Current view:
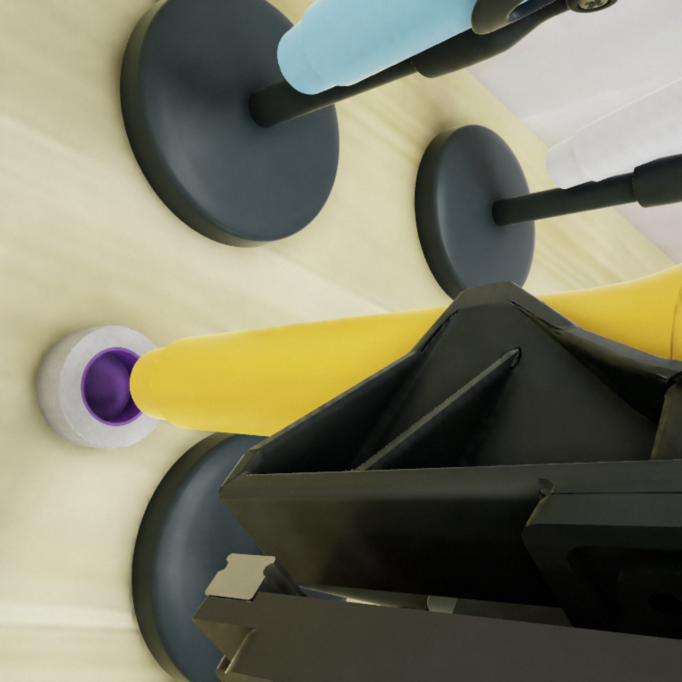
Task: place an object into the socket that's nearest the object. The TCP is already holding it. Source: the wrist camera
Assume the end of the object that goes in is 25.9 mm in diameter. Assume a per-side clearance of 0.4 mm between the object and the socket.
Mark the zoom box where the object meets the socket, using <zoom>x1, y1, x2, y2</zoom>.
<zoom>60, 170, 420, 530</zoom>
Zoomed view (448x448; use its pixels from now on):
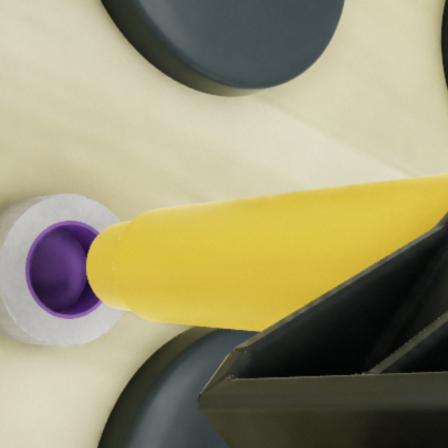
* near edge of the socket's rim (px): (29, 270)
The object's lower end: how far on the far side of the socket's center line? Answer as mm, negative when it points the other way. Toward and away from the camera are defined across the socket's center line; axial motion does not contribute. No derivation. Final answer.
3
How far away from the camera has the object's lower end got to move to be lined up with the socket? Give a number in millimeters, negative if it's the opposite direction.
-3
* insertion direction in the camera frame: [-0.72, 0.06, 0.69]
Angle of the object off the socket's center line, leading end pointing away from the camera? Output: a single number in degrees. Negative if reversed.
1.0
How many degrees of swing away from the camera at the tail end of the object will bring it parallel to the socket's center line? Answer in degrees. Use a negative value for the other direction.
1.0
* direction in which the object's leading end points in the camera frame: [-0.71, 0.05, 0.70]
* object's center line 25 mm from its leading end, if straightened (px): (177, 264)
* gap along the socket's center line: 24 mm
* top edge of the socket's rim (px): (70, 224)
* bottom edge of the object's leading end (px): (124, 309)
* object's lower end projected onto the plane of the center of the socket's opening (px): (79, 267)
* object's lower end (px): (124, 265)
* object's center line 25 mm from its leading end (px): (176, 264)
